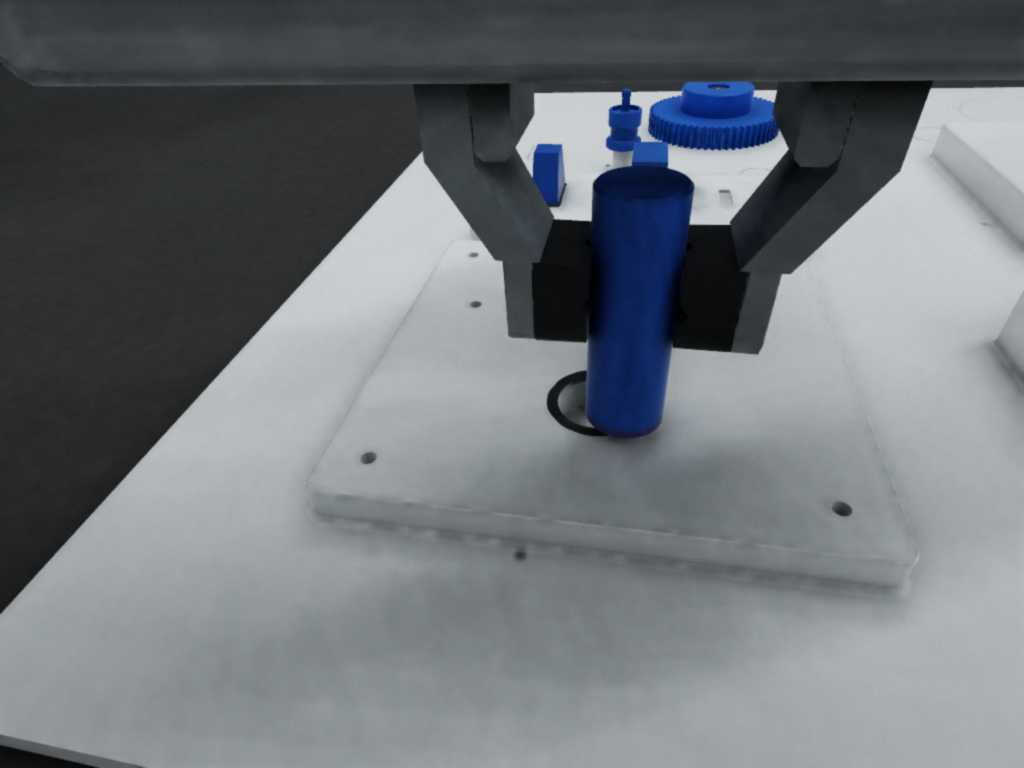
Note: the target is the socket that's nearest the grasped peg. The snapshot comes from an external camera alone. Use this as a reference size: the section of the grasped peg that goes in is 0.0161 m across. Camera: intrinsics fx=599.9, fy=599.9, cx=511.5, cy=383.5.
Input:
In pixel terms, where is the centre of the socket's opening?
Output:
(596, 401)
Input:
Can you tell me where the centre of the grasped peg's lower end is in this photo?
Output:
(623, 413)
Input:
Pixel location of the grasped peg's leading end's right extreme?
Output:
(662, 416)
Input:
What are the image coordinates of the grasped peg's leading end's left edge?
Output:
(585, 411)
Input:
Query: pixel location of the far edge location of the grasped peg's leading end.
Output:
(624, 390)
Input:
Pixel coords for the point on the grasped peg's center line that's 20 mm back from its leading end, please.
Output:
(630, 335)
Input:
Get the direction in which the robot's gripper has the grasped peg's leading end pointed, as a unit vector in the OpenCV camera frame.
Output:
[0.05, 0.78, 0.62]
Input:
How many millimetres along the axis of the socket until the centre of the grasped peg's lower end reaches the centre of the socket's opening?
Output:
1.5 mm
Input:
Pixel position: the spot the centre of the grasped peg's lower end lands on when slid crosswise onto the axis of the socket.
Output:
(596, 396)
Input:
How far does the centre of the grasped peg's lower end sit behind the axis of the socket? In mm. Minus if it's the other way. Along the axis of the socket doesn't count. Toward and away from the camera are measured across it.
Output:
-5.3
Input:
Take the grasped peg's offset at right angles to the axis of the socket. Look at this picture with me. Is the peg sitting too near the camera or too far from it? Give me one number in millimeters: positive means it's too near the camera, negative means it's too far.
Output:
+5.3 mm
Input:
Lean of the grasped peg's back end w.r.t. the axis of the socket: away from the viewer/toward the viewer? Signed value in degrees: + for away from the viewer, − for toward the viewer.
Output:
0.7
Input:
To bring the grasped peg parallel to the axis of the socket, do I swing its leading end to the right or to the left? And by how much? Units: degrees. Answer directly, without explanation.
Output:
Right, 0.4°
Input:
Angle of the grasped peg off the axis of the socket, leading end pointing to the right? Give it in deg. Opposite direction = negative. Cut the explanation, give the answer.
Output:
-0.4
